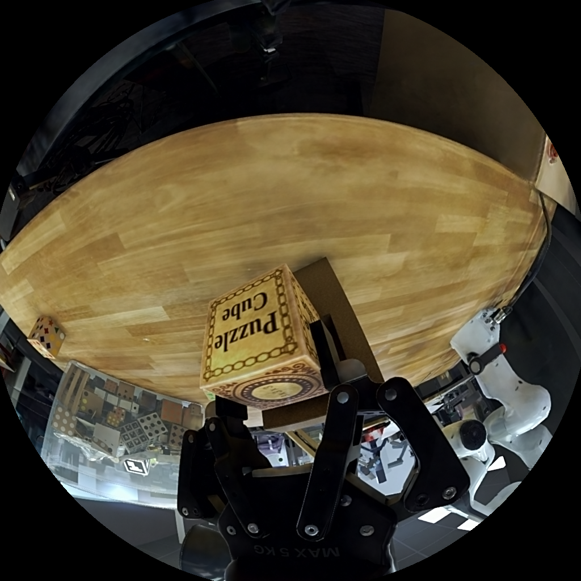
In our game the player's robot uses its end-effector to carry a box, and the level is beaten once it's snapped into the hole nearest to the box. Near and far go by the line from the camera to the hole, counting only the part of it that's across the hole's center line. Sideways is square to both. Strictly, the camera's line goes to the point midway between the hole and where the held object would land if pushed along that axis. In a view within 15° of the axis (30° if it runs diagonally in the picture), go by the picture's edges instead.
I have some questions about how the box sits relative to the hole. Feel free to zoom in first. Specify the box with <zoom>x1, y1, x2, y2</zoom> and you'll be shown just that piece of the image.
<zoom>220, 310, 390, 480</zoom>
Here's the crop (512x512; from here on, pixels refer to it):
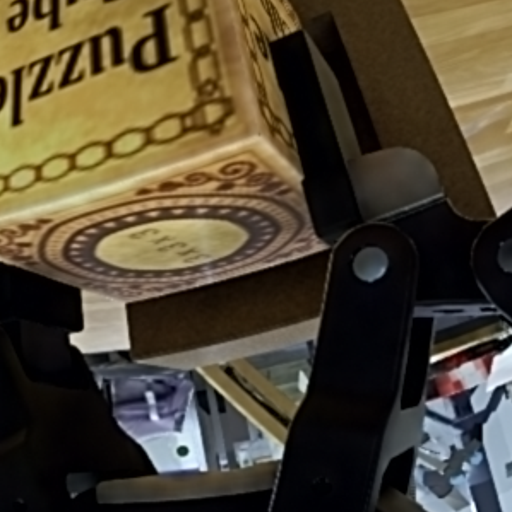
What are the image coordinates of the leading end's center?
[215, 157]
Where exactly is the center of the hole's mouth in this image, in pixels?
[254, 149]
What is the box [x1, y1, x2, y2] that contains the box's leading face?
[107, 16, 365, 303]
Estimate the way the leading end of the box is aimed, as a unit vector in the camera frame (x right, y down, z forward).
[0.43, 0.61, 0.67]
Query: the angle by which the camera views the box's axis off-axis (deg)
33°
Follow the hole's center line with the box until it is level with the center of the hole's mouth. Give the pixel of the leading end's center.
[234, 172]
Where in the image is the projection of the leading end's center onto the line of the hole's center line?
[236, 132]
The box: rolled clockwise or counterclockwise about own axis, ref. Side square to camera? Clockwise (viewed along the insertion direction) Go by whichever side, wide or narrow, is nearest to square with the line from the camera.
clockwise
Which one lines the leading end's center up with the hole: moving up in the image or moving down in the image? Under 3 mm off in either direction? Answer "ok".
up
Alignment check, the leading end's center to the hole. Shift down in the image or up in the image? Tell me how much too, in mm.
up, 7.8 mm
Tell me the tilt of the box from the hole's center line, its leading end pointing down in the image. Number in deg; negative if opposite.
0
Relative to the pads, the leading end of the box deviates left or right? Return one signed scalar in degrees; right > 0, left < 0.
0
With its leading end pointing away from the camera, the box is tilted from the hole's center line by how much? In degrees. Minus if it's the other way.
1
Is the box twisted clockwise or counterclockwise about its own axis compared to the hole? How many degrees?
clockwise, 1°
